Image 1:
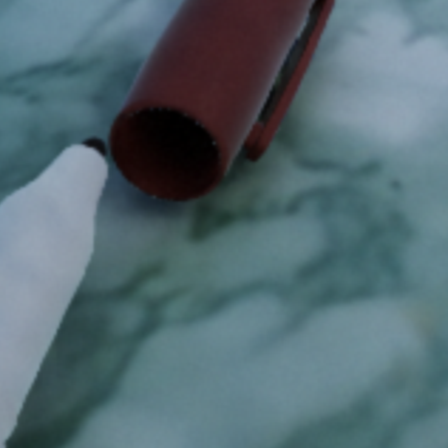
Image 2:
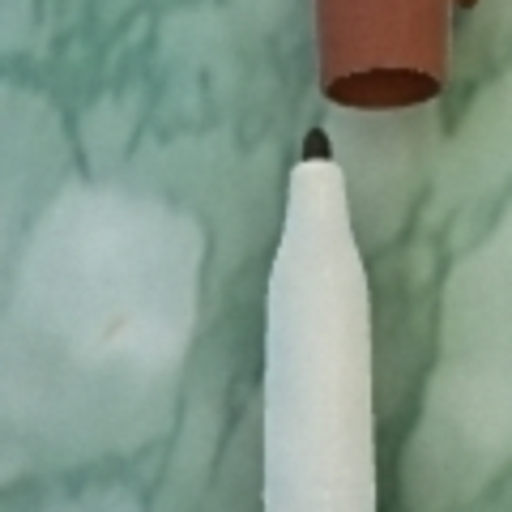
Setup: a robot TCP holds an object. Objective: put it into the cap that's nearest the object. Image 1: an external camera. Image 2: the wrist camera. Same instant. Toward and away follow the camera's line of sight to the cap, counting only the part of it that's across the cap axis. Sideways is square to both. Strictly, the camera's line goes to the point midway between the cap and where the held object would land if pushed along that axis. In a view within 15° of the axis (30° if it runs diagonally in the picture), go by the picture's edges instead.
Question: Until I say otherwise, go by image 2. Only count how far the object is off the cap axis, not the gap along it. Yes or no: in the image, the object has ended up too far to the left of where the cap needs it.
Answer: Yes

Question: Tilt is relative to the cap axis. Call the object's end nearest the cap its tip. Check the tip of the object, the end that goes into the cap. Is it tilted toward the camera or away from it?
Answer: Away from it
